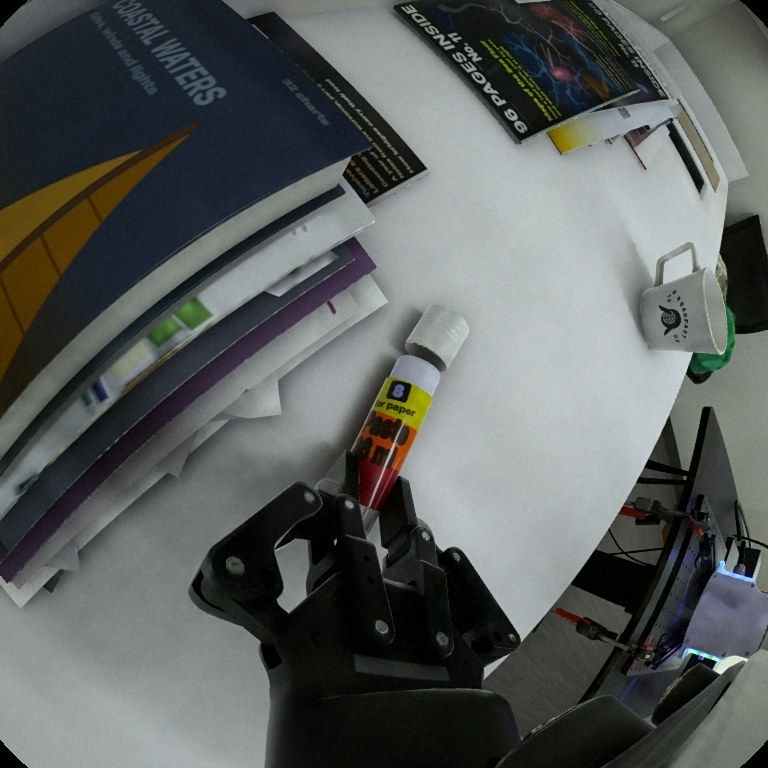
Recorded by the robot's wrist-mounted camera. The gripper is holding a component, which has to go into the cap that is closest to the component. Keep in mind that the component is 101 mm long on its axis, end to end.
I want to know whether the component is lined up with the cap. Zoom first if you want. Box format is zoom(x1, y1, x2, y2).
zoom(270, 310, 480, 520)
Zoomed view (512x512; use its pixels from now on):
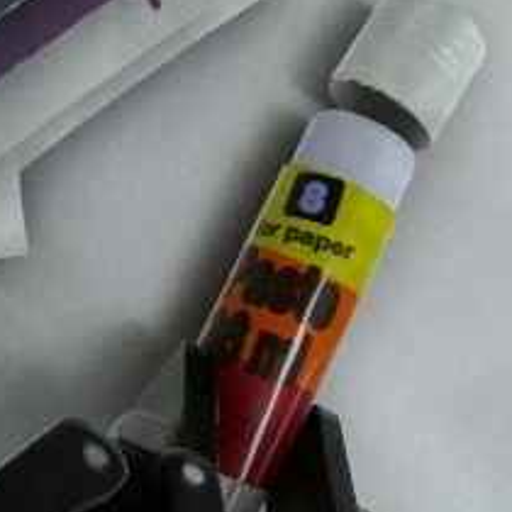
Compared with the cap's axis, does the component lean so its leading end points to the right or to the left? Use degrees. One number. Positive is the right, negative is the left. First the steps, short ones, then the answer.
Leading end at [367, 135]
50 mm back along its center line: [276, 327]
If it were straight, that would be at [254, 314]
The difference has a component of 25.9 px to the right
At about 4.45 px/mm, that's 25.9 / 4.45 = 5.8 mm
Its tail end leans asin(5.8 / 50) = 7° that way, so its leading end points to the left
Final answer: -7
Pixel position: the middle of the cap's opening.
[378, 116]
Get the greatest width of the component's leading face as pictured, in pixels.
103 px
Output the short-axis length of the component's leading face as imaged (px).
32 px
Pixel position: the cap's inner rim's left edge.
[329, 86]
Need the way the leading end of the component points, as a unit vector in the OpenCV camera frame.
[0.43, -0.88, 0.22]
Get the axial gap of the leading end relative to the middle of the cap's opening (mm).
5.3 mm
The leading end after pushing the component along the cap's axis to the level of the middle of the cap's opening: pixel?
[378, 117]
